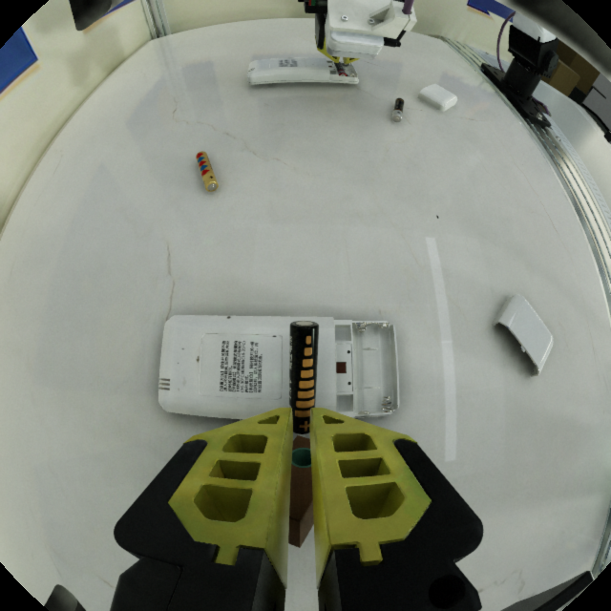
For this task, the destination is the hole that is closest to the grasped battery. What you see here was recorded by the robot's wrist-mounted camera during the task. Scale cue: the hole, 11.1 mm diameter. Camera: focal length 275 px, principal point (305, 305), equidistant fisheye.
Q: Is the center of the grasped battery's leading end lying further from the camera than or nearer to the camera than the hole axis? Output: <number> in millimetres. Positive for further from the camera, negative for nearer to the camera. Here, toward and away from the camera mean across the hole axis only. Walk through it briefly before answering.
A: Leading end at (301, 429), hole at (303, 457)
Gap along the axis ≈ 19.3 mm
Pushed straight in, it lands at (301, 461)
Its miss has a component of 4.5 px nearer to the camera
Scale that way ≈ 1.54 px/mm
Offset = 4.5 / 1.54 = 2.9 mm
So: -2.9

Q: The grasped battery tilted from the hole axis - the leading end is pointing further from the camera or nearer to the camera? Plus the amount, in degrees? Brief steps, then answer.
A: If it were straight, the grasped battery would be seen about 50° from end-on
It's seen about 54° from end-on
Its rear end leans 54 - 50 = 4° further from the camera, so its leading end points nearer to the camera
So: 4 degrees nearer

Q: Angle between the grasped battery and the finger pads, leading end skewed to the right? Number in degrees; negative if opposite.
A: -1

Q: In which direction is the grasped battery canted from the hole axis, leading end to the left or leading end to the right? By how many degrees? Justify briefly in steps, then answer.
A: Leading end at (301, 429)
30 mm back along its center line: (303, 362)
If it were straight, that would be at (302, 364)
The difference has a component of 1.2 px to the right
At about 2.8 px/mm, that's 1.2 / 2.8 = 0.4 mm
Its rear end leans asin(0.4 / 30) = 1° that way, so its leading end points to the left
So: 1 degree left

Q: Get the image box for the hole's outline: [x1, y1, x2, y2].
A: [291, 449, 315, 465]

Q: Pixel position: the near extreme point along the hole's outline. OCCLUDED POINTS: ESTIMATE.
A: (303, 466)

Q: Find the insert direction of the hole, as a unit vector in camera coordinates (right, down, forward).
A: [-0.01, 0.97, 0.24]

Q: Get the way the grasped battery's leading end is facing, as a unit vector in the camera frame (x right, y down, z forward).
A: [-0.03, 0.98, 0.17]
